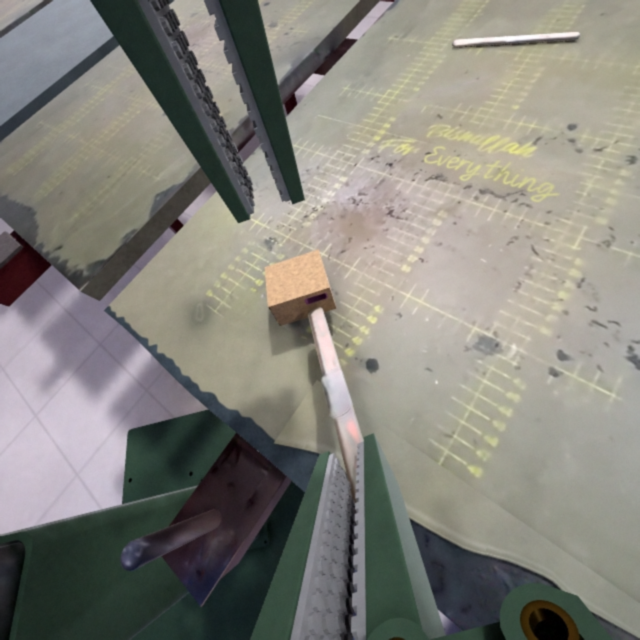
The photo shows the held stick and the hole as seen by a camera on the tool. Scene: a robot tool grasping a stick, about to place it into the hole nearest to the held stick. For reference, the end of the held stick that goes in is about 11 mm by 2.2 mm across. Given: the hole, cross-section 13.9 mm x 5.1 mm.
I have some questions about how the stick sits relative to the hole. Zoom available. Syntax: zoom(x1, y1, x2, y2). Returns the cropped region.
zoom(270, 280, 370, 380)
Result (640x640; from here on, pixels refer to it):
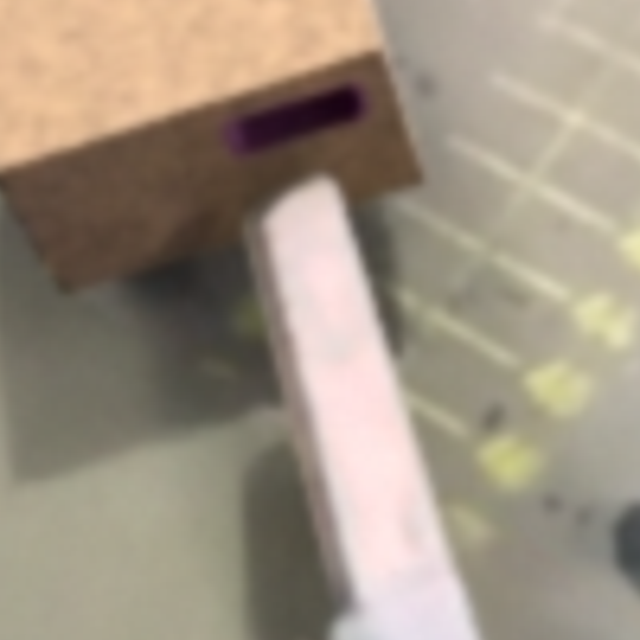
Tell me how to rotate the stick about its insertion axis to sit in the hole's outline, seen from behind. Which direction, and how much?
Clockwise, 14 degrees
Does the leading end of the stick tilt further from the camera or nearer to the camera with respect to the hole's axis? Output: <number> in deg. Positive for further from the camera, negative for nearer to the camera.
6
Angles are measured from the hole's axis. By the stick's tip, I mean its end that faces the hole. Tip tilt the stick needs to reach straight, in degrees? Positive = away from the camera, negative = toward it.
-6°
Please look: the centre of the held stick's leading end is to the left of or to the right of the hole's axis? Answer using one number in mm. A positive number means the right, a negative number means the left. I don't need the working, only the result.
-3
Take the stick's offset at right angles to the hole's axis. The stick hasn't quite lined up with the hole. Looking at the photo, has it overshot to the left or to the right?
It has overshot to the left.
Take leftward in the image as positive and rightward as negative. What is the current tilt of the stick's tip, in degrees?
2°
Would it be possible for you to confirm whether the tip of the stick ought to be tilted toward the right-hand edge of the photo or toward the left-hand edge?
It ought to be tilted toward the right-hand edge.
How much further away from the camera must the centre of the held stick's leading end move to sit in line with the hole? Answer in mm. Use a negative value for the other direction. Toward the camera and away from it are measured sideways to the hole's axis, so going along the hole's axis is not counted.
-5
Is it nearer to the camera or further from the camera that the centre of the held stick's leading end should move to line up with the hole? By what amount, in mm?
5 mm nearer
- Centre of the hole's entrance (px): x=296, y=119
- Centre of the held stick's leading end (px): x=285, y=190
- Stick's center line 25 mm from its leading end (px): x=331, y=357
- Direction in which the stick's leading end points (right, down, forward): [-0.19, -0.67, 0.72]
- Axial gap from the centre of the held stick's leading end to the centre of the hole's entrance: 5 mm
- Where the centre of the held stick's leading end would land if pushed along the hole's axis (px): x=277, y=156
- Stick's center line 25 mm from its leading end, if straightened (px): x=327, y=376
